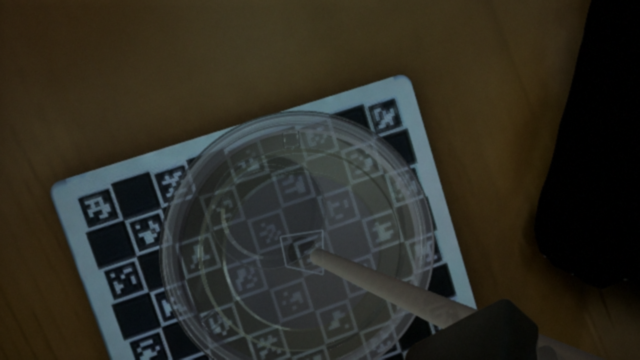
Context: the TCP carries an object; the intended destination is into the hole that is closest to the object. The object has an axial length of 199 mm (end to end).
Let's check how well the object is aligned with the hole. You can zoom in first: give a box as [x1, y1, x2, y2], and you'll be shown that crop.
[250, 210, 360, 320]
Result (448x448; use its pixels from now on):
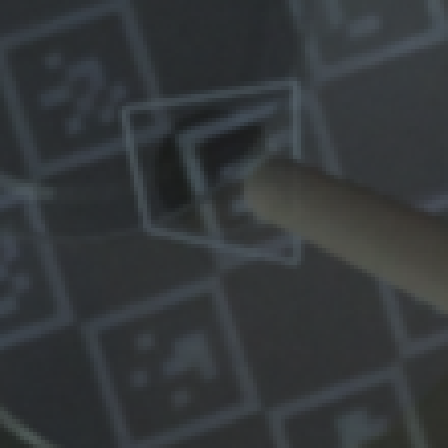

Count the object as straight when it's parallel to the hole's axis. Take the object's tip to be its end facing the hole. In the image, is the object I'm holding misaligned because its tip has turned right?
No

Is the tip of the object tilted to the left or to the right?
The tip is tilted to the left.

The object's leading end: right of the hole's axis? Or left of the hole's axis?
right

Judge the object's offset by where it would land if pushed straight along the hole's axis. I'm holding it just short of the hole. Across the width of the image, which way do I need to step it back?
To the left.

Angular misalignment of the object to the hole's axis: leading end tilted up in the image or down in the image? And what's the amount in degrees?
down, 4°

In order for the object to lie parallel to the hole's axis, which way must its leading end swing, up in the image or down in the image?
up

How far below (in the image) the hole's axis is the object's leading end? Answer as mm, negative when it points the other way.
1.3

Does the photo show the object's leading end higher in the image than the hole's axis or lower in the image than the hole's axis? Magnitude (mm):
lower, 1.3 mm

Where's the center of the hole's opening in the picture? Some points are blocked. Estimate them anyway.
(234, 170)

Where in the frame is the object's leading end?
(277, 189)

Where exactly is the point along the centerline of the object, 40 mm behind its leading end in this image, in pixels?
(398, 243)

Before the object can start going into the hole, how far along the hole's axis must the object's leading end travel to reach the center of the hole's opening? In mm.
Can't tell exactly from nearly end-on: roughly 0 to 20 mm. A look from the side would settle it.
